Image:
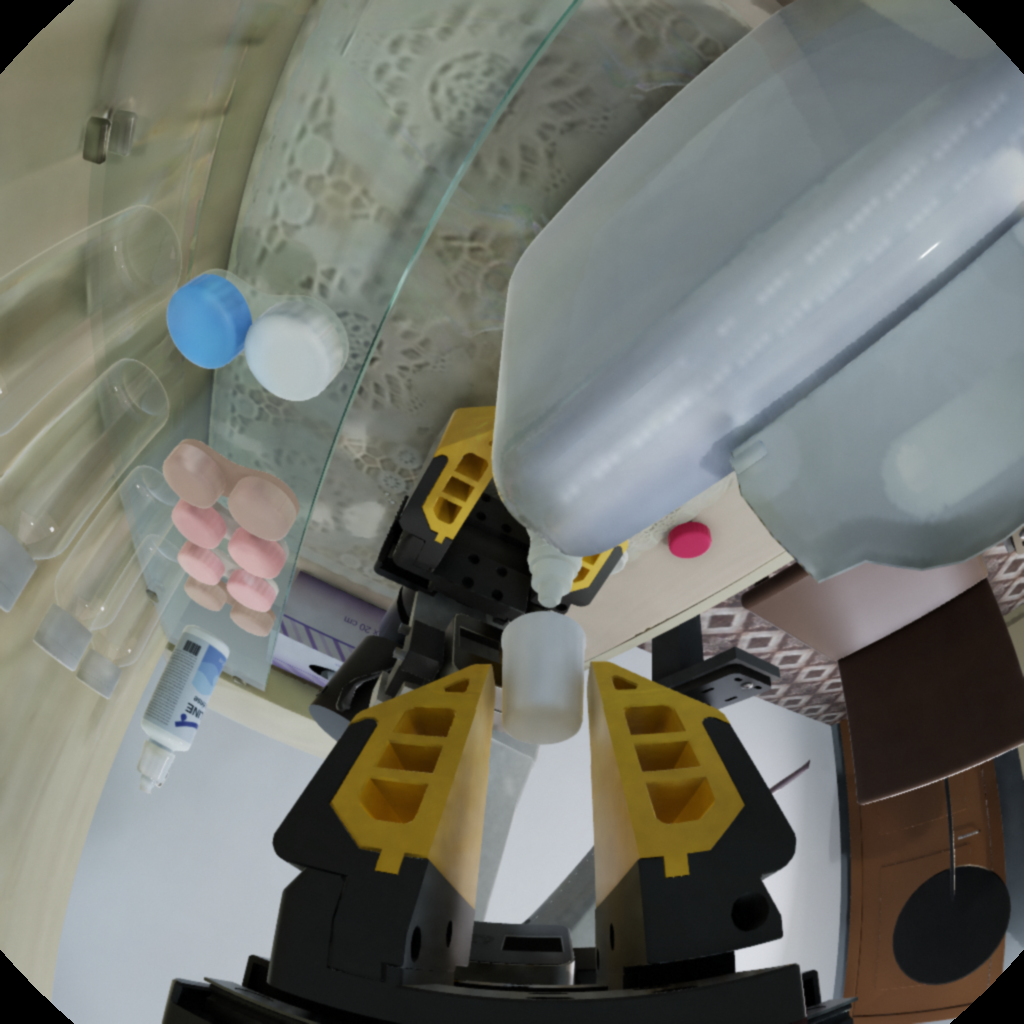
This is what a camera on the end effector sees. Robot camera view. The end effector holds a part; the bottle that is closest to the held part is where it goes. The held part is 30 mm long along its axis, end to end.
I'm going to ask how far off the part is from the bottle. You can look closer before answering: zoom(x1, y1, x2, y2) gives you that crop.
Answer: zoom(450, 580, 620, 750)
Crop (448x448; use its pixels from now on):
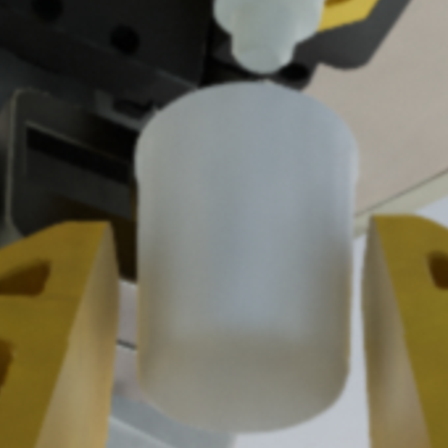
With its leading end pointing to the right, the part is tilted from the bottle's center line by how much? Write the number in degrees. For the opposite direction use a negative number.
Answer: -5
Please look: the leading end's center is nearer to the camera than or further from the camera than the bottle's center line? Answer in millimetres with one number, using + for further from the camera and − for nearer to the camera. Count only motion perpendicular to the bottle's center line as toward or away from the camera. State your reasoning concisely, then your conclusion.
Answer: Leading end at x=247, y=159, bottle at x=260, y=61
Gap along the axis ≈ 12.7 mm
Pushed straight on, it lands at x=259, y=64
Its miss has a component of 2.5 px further from the camera
Scale that way ≈ 4.48 px/mm
Offset = 2.5 / 4.48 = 0.6 mm
Answer: 0.6
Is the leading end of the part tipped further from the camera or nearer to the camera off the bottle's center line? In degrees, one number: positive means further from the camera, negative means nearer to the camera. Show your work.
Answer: If it were straight, the part would be seen about 63° from end-on
It's seen about 47° from end-on
Its back end leans 63 - 47 = 16° nearer to the camera, so its leading end points further from the camera
Answer: 16
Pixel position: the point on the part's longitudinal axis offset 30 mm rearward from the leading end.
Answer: x=242, y=386
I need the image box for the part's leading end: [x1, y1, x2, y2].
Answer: [136, 80, 358, 229]
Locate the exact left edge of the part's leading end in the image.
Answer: x=135, y=151
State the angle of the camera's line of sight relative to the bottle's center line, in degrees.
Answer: 58 deg
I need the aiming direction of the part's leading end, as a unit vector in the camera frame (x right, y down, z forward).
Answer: [0.06, -0.52, 0.85]
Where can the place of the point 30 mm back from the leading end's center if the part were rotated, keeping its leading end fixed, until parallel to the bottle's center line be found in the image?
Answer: x=210, y=416
